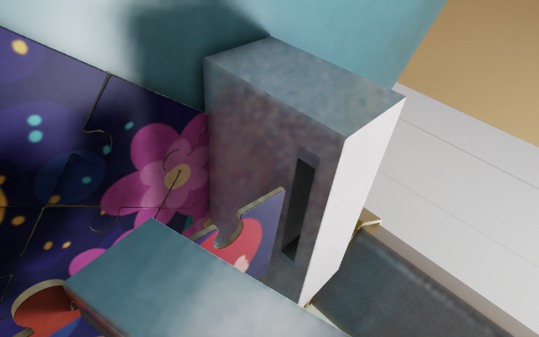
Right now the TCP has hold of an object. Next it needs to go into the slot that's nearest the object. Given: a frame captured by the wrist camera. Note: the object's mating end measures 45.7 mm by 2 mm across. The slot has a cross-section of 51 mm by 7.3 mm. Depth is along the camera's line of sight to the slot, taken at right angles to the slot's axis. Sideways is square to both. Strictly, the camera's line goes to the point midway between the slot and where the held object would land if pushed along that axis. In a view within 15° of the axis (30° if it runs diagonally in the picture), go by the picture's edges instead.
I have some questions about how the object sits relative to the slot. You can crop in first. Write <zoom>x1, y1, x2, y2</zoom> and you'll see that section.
<zoom>150, 110, 330, 290</zoom>
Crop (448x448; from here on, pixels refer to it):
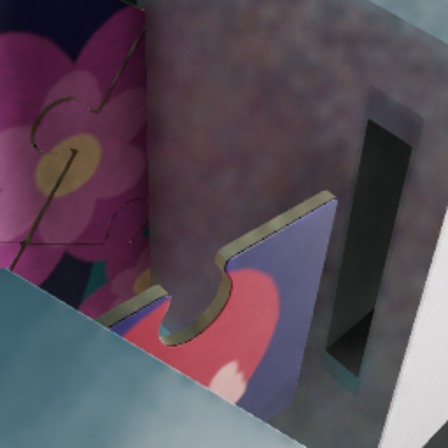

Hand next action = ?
Tilt the object's rear end 5 degrees toward the bottom of the picture, pivoting on its leading end. Move the object 3.6 mm toward the viewer. Then push it straight in.

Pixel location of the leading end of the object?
(308, 307)

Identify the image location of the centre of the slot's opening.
(362, 263)

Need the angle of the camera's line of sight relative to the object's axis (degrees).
59 degrees

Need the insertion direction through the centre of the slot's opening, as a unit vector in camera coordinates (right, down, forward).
[0.68, -0.44, 0.58]

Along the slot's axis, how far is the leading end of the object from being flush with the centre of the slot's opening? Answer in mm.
9.5 mm

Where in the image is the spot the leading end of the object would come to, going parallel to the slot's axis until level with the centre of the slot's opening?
(351, 272)
